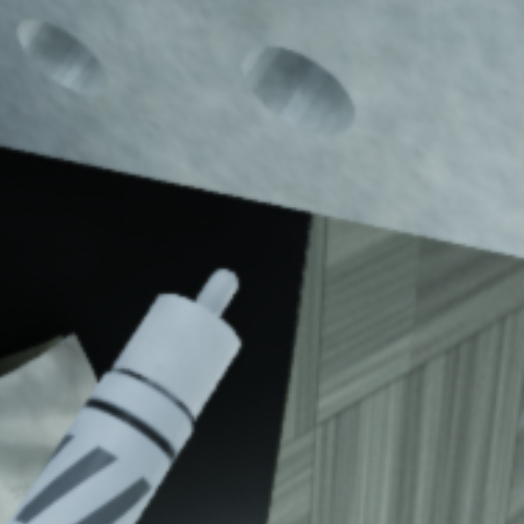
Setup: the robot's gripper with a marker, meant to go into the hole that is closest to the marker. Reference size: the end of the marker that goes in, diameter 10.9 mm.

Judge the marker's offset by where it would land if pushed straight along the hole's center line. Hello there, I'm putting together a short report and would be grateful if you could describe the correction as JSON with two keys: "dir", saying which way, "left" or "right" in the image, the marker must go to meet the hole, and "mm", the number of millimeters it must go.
{"dir": "left", "mm": 5.2}
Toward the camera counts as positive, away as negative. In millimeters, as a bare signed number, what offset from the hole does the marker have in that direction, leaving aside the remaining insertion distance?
2.5
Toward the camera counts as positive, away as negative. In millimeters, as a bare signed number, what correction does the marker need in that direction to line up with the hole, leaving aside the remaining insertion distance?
-2.5
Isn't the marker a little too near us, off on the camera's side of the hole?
Yes
